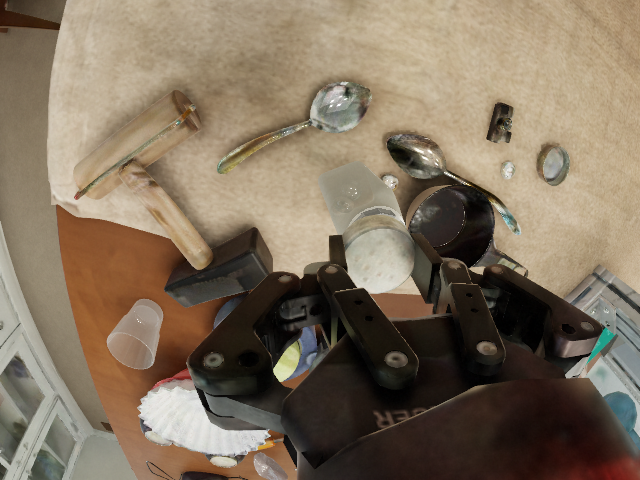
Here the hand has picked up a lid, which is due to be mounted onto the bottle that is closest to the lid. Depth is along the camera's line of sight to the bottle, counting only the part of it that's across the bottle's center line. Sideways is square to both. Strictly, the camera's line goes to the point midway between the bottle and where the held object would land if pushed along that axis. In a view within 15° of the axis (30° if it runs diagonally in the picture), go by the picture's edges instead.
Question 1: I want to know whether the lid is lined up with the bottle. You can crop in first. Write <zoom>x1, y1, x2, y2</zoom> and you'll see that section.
<zoom>300, 180, 440, 320</zoom>
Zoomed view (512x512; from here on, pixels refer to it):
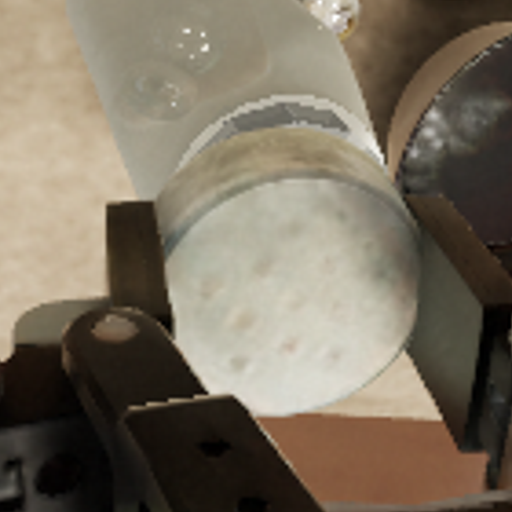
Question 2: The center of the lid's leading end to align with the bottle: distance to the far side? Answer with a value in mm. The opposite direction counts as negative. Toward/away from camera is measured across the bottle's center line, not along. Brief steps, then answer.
Leading end at (272, 247), bottle at (293, 224)
Gap along the axis ≈ 11.0 mm
Pushed straight on, it lands at (255, 216)
Its miss has a component of 26.7 px to the near side
Scale that way ≈ 5.42 px/mm
Offset = 26.7 / 5.42 = 4.9 mm
Answer: 4.9
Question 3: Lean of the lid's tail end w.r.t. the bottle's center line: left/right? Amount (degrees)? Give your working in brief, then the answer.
Leading end at (272, 247)
10 mm back along its center line: (284, 282)
If it were straight, that would be at (289, 279)
The difference has a component of 6.1 px left
At about 6.99 px/mm, that's 6.1 / 6.99 = 0.9 mm
Its tail end leans asin(0.9 / 10) = 5° that way, so its leading end points right
Answer: Left, 5°
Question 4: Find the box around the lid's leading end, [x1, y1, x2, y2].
[136, 124, 403, 356]
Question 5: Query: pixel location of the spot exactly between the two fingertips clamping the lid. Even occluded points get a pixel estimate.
(272, 261)
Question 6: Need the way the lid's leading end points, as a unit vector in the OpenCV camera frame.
[-0.02, -0.48, 0.88]
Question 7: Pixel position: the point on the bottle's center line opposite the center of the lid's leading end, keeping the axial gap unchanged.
(311, 256)
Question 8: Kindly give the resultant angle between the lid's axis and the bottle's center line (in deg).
5°
